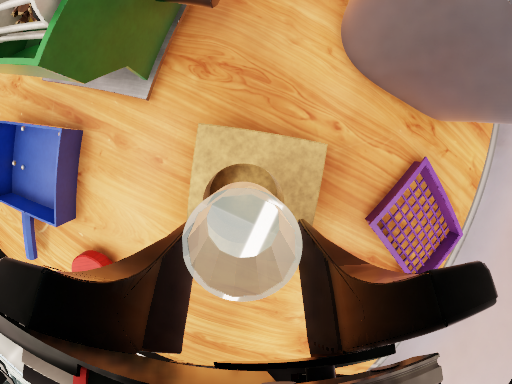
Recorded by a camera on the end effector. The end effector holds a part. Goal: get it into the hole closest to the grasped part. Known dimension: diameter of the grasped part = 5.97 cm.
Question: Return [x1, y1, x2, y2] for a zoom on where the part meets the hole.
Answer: [140, 110, 330, 300]
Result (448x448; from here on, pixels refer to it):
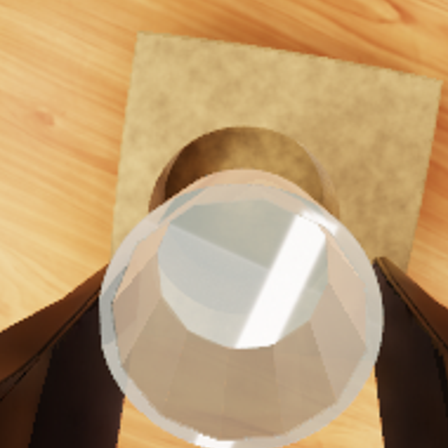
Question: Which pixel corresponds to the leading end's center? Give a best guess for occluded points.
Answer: (243, 261)
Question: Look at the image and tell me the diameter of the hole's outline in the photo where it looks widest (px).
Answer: 193 px
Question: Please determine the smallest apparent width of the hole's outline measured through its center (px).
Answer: 187 px
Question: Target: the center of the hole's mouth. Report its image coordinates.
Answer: (244, 223)
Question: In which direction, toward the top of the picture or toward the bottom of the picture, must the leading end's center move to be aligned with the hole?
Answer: Up
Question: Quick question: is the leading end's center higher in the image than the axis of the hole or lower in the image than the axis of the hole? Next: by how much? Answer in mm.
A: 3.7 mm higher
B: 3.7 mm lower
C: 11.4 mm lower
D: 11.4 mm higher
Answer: C
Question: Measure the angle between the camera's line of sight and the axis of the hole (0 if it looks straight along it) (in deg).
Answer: 13°
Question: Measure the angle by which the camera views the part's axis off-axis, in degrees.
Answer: 12°
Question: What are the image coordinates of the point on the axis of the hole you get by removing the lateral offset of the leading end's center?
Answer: (244, 227)
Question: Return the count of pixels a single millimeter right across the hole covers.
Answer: 3.1
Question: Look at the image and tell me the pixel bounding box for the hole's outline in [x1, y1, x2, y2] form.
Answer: [147, 126, 339, 314]
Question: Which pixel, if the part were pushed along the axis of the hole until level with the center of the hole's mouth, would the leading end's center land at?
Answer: (243, 257)
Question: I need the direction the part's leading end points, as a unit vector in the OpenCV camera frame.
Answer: [-0.04, -0.09, 1.00]
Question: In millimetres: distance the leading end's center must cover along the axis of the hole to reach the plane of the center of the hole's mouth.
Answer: Can't tell exactly from nearly end-on: probably 0 to 9 mm. A look from the side would settle it.
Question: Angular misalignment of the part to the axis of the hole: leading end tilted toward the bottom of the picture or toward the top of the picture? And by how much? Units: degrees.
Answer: Down, 4°
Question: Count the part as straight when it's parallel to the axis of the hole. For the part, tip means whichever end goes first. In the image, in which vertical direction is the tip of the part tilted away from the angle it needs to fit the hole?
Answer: Down
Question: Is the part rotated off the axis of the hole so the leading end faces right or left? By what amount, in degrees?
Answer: Right, 1°
